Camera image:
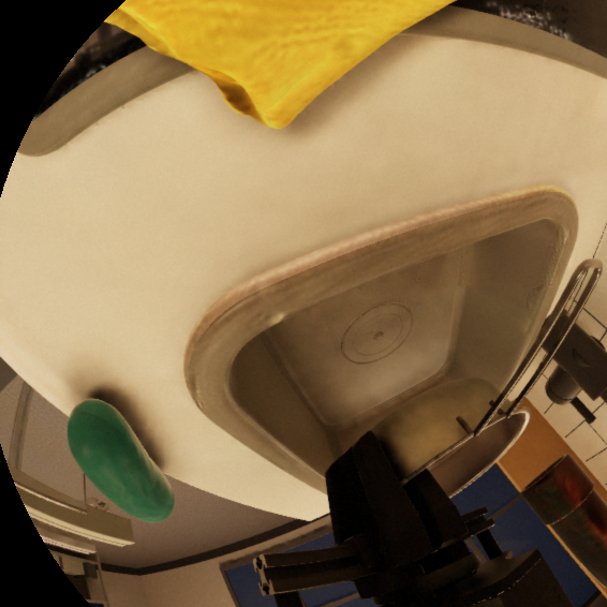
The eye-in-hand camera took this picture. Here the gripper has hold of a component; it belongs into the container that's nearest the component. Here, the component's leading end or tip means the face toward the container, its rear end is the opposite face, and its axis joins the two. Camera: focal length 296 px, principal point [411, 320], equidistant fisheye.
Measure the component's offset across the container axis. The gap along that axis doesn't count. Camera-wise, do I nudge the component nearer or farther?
farther

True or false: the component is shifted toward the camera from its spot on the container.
True

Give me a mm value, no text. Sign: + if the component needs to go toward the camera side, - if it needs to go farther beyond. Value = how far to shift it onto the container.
-20.3

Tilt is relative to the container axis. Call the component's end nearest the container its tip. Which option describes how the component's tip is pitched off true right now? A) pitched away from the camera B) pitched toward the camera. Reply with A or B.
A

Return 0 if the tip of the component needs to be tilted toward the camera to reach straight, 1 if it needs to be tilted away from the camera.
0

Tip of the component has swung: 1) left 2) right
1

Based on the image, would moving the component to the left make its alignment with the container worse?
Yes

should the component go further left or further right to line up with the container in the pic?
further right
